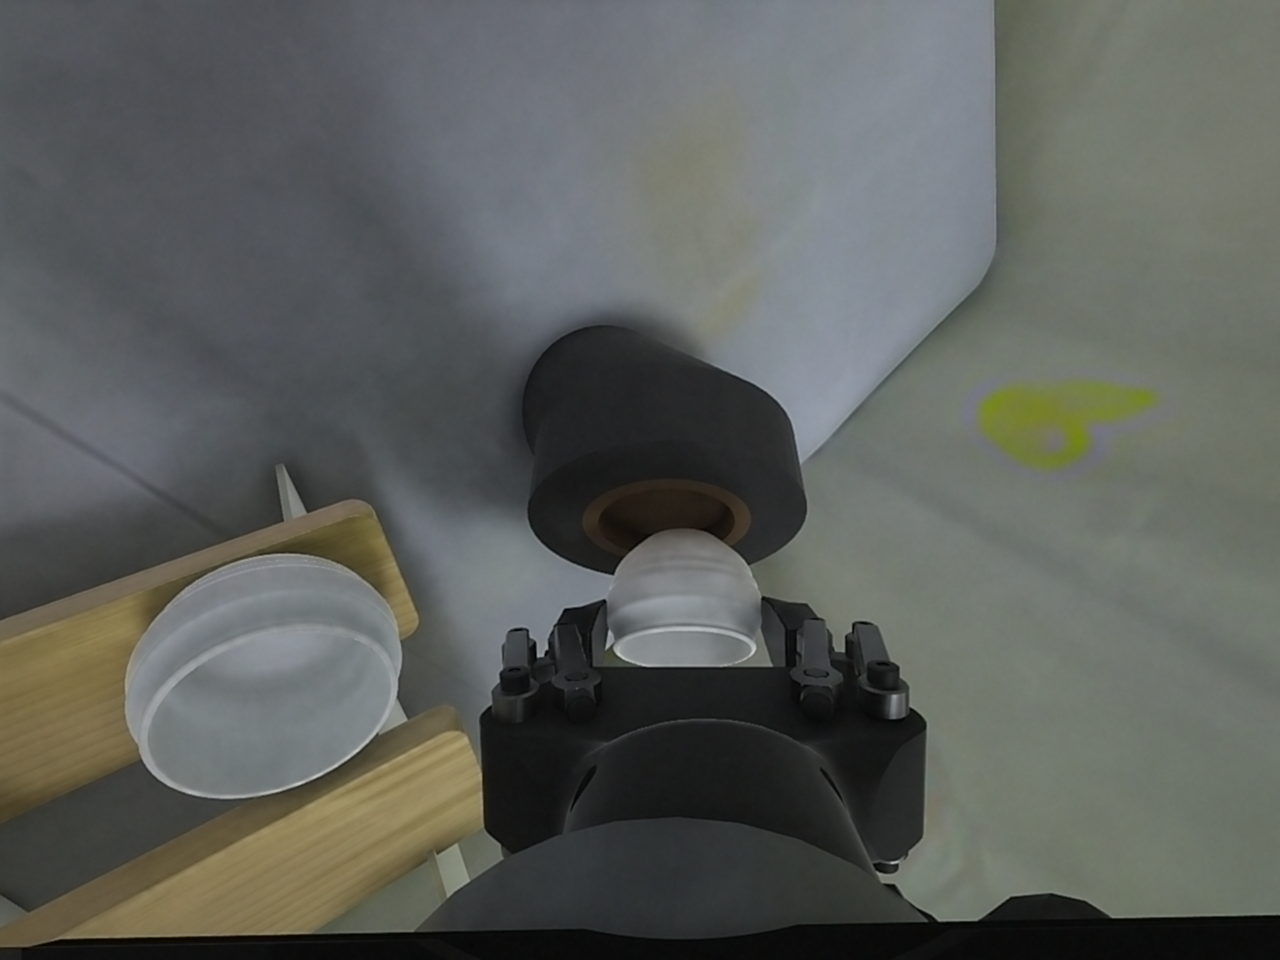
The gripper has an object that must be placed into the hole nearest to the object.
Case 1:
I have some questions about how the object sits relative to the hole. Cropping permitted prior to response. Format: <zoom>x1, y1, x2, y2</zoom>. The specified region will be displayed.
<zoom>520, 470, 820, 770</zoom>
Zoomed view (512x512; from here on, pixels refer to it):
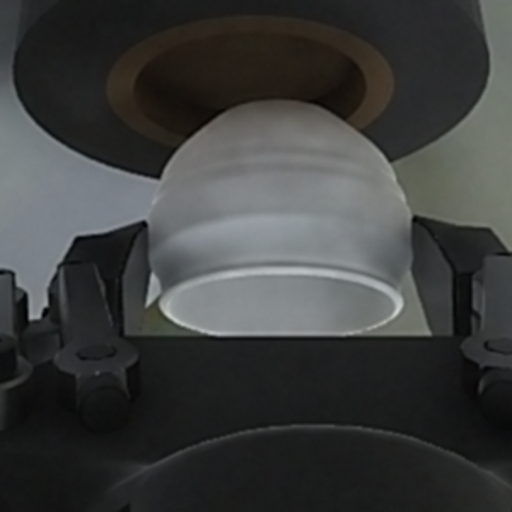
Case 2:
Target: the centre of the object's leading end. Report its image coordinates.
x=275, y=127
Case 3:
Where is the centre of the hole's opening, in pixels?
x=249, y=94
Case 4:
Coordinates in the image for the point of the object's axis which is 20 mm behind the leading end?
x=277, y=204
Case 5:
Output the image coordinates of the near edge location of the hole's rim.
x=246, y=31
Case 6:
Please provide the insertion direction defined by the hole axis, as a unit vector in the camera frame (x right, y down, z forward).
[0.00, -0.83, 0.55]
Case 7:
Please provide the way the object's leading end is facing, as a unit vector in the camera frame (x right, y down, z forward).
[0.02, -0.84, 0.54]
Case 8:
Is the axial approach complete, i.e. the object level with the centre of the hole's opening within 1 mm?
No
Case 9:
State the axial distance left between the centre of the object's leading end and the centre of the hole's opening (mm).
4
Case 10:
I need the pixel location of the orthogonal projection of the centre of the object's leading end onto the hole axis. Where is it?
x=249, y=109
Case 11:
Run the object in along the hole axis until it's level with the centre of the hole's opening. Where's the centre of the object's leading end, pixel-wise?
x=275, y=113
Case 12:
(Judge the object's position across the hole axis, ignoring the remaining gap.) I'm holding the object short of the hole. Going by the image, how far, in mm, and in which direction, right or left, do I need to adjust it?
6 mm, left
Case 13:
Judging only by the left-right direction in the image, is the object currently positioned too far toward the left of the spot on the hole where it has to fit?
No
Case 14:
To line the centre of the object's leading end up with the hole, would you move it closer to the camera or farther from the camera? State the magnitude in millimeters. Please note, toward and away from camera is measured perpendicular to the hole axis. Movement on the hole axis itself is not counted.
10 mm closer
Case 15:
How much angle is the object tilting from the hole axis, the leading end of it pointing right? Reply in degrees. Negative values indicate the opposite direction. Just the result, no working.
1
